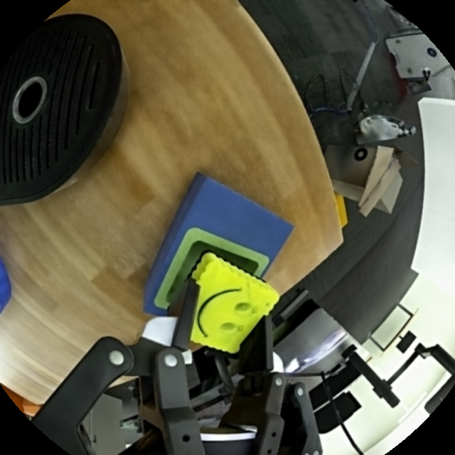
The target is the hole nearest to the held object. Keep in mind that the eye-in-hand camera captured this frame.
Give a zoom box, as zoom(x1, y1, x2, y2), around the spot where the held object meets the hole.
zoom(150, 200, 310, 360)
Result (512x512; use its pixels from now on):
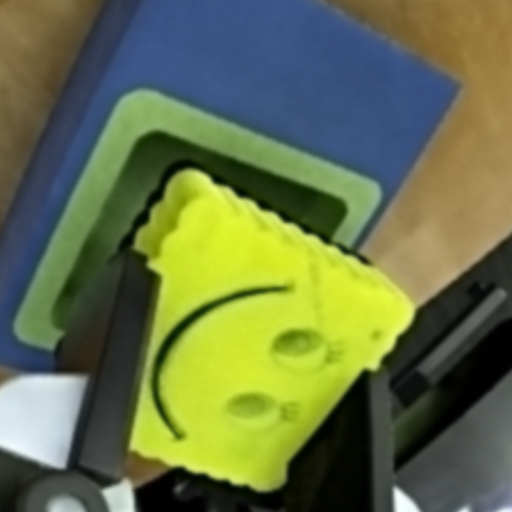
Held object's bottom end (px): (216, 312)
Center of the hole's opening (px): (200, 268)
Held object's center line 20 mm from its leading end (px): (240, 367)
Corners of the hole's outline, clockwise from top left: (144, 123), (355, 202), (242, 367), (43, 326)
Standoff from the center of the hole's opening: 9 mm
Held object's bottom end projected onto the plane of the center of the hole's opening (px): (204, 284)
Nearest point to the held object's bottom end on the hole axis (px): (212, 295)
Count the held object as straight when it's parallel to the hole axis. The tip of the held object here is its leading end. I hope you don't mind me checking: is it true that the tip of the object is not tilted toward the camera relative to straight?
Yes
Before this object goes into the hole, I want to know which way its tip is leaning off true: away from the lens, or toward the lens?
Away from the lens
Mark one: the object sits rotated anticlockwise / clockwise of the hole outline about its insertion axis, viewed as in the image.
clockwise
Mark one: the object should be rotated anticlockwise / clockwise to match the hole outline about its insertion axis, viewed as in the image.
anticlockwise
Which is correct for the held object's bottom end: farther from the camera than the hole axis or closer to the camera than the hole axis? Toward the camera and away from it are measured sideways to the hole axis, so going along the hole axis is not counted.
Farther
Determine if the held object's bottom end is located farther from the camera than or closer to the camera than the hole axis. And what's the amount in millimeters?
Farther, 5 mm
